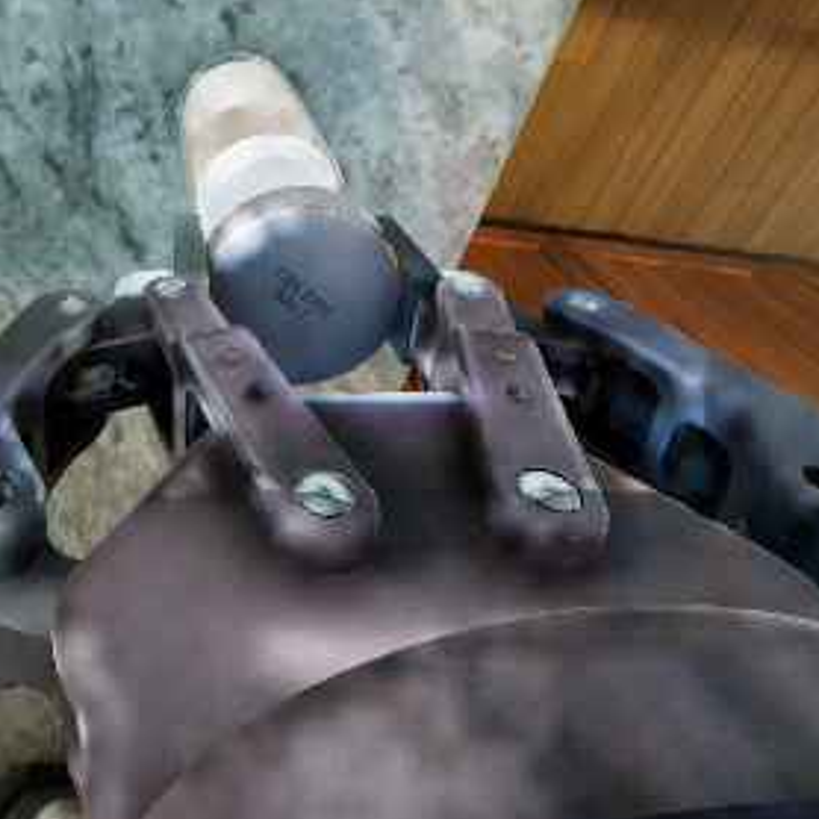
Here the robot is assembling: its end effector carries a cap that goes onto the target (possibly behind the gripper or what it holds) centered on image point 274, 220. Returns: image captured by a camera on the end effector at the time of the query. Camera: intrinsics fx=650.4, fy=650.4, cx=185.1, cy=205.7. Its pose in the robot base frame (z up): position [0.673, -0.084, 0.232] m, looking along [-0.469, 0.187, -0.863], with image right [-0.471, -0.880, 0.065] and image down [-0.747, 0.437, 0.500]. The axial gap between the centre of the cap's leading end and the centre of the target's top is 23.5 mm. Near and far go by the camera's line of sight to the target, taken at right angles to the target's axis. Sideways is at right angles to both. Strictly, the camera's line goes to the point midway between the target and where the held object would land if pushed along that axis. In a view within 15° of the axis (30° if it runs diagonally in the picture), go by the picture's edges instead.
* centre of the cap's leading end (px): (292, 272)
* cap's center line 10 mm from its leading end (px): (299, 292)
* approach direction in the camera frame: [-0.06, -0.50, 0.86]
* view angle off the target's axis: 33°
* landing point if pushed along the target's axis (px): (274, 221)
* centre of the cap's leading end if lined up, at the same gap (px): (292, 271)
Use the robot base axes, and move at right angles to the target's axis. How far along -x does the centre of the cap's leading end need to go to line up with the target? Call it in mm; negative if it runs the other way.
-0.4
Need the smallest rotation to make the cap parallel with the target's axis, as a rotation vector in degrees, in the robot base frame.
[-2, -10, 0]
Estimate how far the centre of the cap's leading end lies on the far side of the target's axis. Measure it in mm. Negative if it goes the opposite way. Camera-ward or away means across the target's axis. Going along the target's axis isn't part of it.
0.4
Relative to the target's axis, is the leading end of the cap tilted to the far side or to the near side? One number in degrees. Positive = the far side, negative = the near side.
10
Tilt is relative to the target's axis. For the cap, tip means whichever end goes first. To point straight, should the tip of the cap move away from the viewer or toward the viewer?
toward
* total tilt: 10°
